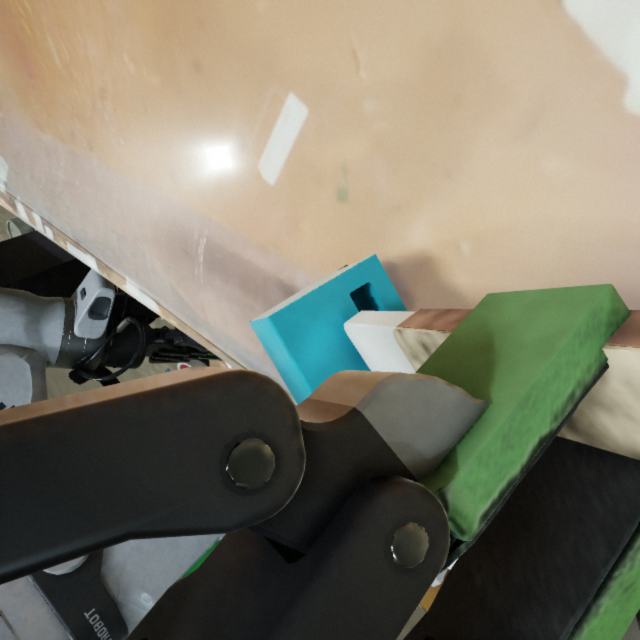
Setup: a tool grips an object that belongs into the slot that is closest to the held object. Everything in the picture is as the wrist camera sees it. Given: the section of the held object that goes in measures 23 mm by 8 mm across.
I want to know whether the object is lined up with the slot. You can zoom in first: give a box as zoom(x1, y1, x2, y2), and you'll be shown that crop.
zoom(260, 250, 480, 470)
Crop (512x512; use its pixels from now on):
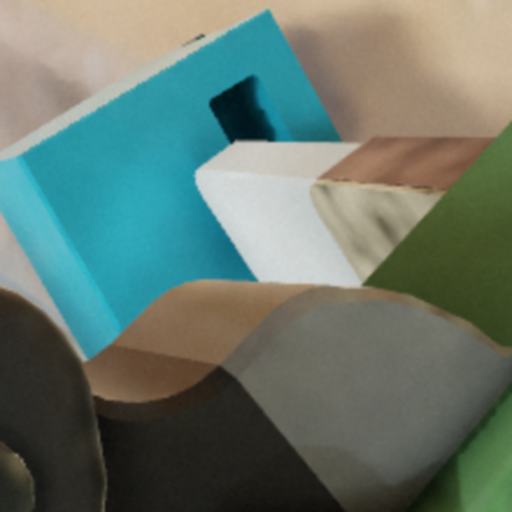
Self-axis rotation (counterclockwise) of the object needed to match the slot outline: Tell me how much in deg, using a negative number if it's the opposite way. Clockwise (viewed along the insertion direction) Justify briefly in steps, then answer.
Across its leading end, its midline runs from (226, 234) to (268, 202)
Matched to the slot, that would run from (225, 233) to (269, 204)
So it's rolled about 5° counterclockwise
Answer: -5
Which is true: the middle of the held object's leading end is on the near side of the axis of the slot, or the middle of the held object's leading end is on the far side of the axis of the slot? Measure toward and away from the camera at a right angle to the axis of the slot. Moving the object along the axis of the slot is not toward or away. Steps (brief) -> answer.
Leading end at (247, 218), slot at (270, 156)
Gap along the axis ≈ 4.3 mm
Pushed straight in, it lands at (237, 218)
Its miss has a component of 35.4 px to the near side
Scale that way ≈ 6.27 px/mm
Offset = 35.4 / 6.27 = 5.6 mm
Answer: Near side
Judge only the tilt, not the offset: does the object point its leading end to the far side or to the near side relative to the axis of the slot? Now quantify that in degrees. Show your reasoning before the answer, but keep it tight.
If it were straight, the object would be seen about 20° from end-on
It's seen about 22° from end-on
Its back end leans 22 - 20 = 2° to the far side, so its leading end points to the near side
Answer: Near side, 2°
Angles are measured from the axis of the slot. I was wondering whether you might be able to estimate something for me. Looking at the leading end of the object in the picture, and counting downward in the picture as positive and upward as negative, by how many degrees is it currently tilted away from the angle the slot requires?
-4°
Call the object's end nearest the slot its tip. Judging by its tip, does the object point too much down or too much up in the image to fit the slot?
up
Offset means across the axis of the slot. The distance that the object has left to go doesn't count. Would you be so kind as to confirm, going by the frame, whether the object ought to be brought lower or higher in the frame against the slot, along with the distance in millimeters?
Higher, 9.1 mm
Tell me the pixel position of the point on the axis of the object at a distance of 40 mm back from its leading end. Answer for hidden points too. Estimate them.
(377, 243)
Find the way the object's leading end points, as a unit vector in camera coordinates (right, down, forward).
[-0.28, -0.02, 0.96]
